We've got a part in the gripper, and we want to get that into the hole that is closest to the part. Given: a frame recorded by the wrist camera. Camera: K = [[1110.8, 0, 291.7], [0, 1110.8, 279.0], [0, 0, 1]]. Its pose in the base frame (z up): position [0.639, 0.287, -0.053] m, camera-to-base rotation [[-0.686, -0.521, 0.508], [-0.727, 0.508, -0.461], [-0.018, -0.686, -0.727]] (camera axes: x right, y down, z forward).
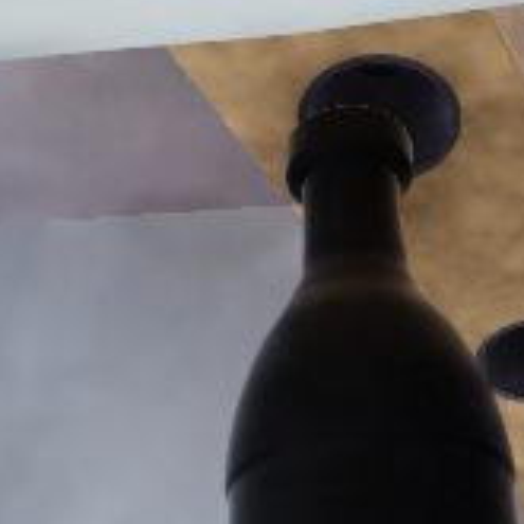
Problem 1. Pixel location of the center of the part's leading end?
x=347, y=144
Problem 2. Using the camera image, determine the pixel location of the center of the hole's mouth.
x=378, y=122
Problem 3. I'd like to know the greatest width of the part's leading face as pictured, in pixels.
126
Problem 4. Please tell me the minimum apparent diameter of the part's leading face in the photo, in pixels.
82
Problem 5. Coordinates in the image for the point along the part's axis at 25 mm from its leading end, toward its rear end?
x=357, y=299
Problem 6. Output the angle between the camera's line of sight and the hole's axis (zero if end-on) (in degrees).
39
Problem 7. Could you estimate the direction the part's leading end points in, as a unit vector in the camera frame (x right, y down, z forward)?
[-0.02, -0.83, 0.56]
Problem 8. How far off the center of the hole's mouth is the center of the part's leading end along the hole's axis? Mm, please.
5.3 mm
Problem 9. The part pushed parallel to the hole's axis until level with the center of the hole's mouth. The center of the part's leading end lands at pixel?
x=348, y=119
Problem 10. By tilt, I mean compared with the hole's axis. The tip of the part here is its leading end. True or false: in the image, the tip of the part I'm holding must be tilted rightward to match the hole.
True
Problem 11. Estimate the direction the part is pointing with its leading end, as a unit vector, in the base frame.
[0.73, -0.66, 0.16]
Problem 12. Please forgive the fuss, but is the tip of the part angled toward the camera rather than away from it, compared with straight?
Yes
